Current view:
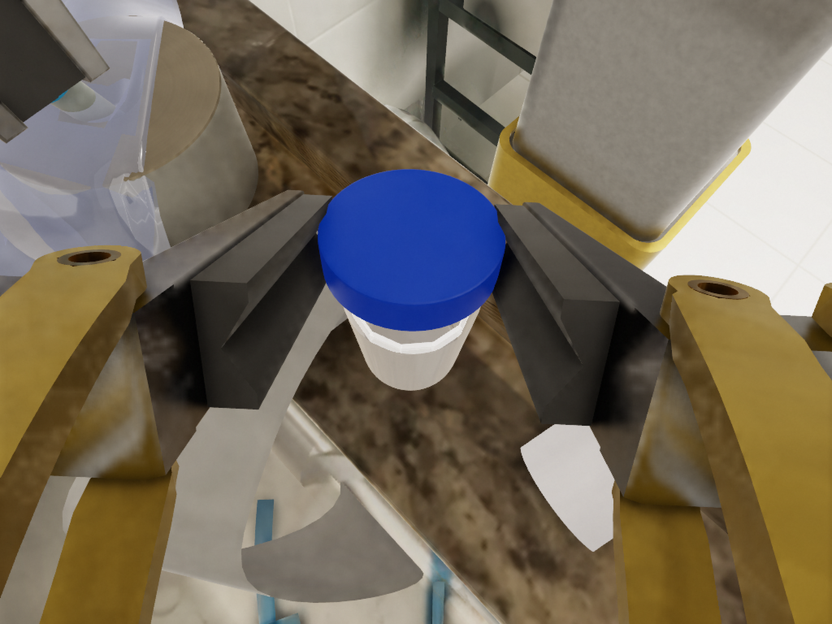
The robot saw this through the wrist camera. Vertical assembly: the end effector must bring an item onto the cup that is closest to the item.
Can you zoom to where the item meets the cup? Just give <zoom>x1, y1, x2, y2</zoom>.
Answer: <zoom>260, 70, 620, 430</zoom>
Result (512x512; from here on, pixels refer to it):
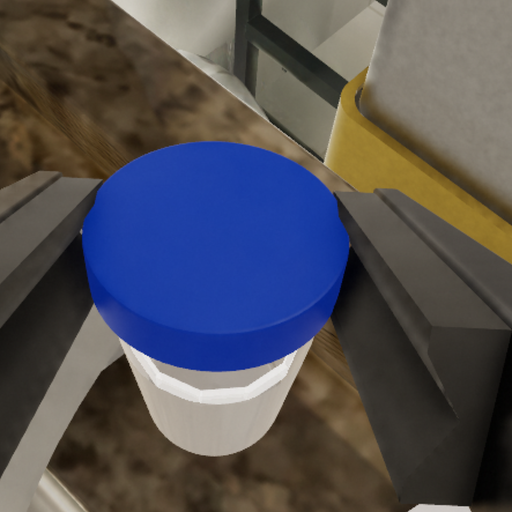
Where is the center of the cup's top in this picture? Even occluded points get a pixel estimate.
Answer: (216, 311)
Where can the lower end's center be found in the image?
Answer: (215, 266)
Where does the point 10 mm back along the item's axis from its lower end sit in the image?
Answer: (216, 227)
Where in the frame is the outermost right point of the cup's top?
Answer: (306, 314)
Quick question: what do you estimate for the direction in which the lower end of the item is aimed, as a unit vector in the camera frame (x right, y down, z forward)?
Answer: [-0.04, 0.57, 0.82]
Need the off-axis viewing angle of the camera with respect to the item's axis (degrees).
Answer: 41.6°
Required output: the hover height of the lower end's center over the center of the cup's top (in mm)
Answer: 26.1 mm
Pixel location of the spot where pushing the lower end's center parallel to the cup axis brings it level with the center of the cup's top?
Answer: (213, 325)
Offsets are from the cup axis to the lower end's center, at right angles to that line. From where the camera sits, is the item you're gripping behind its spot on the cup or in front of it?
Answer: In front
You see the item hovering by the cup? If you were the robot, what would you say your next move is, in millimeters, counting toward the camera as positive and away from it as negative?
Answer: -3.4 mm
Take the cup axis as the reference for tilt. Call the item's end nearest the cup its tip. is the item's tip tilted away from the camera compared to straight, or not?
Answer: no
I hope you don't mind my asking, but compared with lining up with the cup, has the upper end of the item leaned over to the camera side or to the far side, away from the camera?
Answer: Far side
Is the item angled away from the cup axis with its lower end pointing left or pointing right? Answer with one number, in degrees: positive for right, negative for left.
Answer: -0.6
